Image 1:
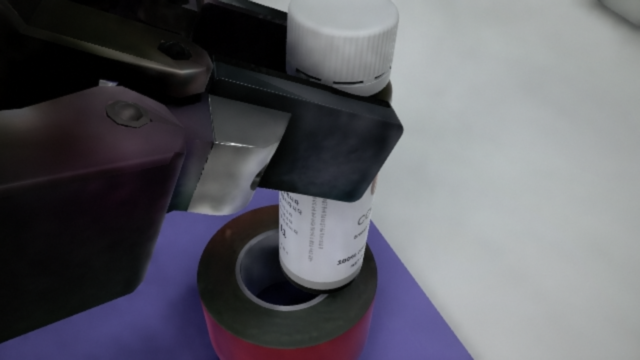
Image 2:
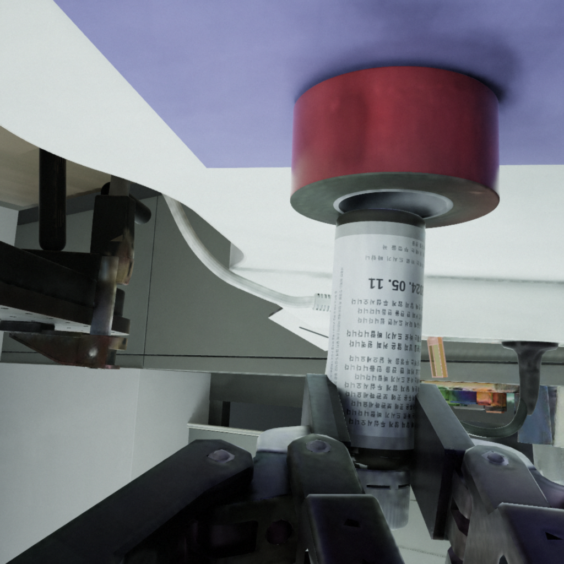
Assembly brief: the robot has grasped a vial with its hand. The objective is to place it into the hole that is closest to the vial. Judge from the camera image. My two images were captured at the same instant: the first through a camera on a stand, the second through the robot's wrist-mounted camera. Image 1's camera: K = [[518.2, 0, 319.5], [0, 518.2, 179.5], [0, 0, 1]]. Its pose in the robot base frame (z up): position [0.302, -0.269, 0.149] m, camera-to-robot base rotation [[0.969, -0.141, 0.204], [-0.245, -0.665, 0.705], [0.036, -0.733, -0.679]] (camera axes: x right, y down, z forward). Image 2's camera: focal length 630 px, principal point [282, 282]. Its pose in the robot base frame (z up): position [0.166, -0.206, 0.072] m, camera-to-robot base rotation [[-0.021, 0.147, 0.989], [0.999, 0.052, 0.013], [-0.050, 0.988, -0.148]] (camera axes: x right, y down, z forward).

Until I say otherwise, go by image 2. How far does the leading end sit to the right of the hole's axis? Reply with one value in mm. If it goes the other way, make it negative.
-2.9
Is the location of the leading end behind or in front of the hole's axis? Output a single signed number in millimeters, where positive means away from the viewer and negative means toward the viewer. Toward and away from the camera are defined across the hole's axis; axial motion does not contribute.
9.1
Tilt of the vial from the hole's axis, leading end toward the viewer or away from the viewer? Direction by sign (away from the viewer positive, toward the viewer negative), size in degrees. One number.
-1
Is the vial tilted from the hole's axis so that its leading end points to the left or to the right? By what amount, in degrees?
Right, 1 deg
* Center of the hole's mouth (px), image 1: [287, 265]
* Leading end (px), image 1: [320, 262]
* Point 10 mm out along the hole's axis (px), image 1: [287, 243]
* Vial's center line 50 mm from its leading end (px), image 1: [333, 125]
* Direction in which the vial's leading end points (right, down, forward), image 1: [-0.06, 0.72, 0.69]
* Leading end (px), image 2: [380, 217]
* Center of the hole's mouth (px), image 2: [392, 206]
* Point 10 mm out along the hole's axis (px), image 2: [391, 245]
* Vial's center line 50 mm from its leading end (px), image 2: [371, 407]
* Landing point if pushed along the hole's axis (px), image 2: [380, 216]
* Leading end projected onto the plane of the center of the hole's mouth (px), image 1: [320, 263]
